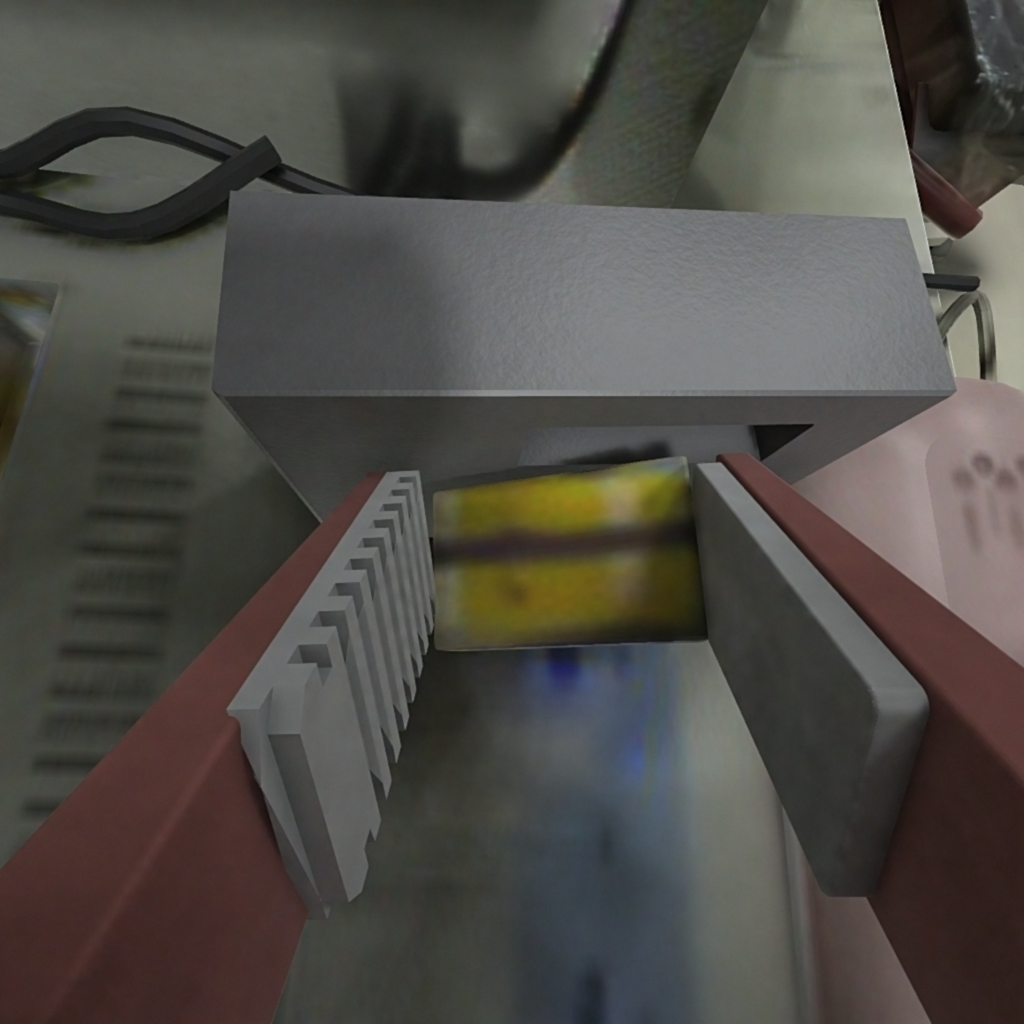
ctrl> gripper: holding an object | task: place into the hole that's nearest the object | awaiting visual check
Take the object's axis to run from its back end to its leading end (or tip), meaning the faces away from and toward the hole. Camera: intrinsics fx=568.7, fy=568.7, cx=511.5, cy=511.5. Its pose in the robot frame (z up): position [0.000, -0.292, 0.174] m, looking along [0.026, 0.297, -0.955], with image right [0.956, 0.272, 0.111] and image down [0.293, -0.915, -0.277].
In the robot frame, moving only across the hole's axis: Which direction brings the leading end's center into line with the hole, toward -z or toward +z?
+z

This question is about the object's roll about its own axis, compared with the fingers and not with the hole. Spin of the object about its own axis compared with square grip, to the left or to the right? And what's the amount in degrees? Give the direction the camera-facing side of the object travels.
12° left

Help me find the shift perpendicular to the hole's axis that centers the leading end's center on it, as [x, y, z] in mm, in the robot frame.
[13.3, 4.6, 3.2]

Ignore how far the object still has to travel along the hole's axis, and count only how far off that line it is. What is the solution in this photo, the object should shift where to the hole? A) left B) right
B

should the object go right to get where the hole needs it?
yes

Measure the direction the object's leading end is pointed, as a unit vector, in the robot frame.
[-0.33, 0.94, 0.01]

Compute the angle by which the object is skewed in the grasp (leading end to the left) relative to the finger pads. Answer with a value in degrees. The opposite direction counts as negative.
2

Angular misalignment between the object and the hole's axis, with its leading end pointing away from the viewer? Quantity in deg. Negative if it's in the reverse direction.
-1

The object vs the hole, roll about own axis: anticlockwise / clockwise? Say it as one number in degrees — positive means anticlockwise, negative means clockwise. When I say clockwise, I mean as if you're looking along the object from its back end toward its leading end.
22

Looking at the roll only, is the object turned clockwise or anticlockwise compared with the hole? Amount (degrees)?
22° anticlockwise
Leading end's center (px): (558, 484)
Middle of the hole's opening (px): (658, 445)
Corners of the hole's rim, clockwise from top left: (530, 425), (816, 423), (760, 462), (517, 465)
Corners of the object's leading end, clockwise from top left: (429, 490), (686, 453), (685, 478), (456, 508)
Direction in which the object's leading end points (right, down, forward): [-0.06, -0.96, 0.26]
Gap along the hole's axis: 4.3 mm
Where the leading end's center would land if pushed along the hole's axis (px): (556, 455)
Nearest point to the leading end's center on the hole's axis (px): (662, 474)
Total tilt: 1°
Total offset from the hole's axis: 14.5 mm
